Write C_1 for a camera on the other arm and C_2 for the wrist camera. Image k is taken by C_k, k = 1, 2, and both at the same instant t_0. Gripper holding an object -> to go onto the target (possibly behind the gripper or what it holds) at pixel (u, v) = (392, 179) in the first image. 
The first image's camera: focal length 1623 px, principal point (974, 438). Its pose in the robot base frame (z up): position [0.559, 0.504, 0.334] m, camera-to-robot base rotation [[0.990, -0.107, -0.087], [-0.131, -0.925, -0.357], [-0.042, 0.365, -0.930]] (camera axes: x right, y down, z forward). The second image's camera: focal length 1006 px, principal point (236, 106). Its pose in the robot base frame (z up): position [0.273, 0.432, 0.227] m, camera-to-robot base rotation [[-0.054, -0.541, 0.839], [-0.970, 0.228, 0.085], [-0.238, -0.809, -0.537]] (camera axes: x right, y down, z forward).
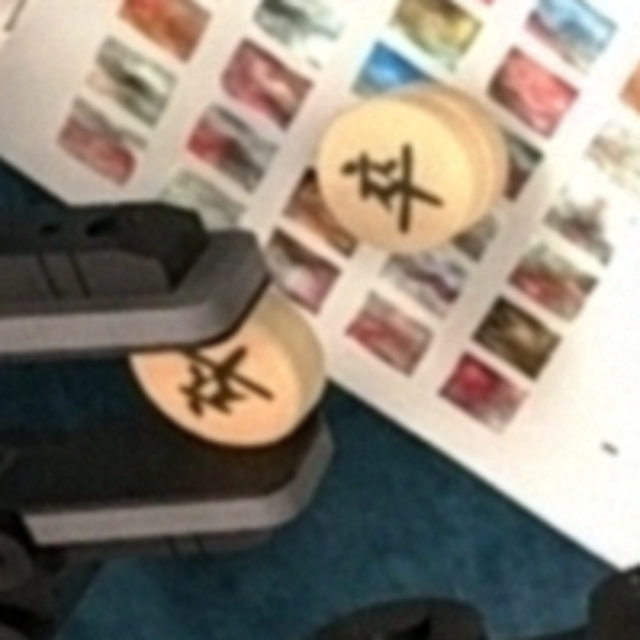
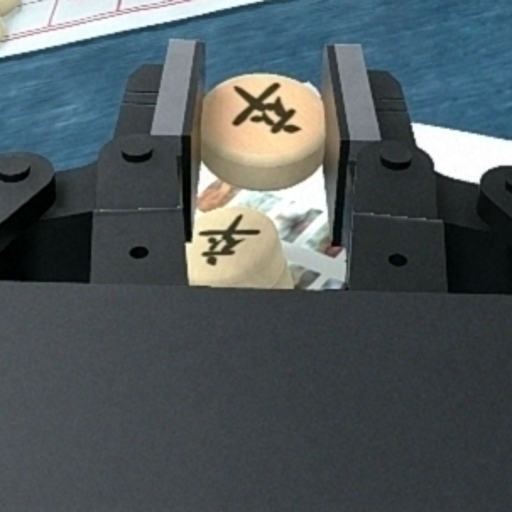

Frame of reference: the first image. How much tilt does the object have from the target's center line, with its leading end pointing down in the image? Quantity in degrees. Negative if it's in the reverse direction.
-15
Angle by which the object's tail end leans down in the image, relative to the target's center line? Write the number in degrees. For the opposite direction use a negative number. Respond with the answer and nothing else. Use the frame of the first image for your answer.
15
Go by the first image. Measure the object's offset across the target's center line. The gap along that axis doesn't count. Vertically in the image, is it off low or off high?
Low
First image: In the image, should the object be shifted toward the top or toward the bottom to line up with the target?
Toward the top
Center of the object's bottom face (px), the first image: (247, 341)
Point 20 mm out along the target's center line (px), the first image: (341, 208)
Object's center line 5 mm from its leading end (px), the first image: (229, 360)
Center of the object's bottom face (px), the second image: (261, 149)
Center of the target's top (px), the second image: (222, 239)
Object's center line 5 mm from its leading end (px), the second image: (262, 130)
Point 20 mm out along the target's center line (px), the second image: (199, 171)
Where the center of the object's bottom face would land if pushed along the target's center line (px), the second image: (295, 266)
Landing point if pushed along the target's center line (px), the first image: (335, 282)
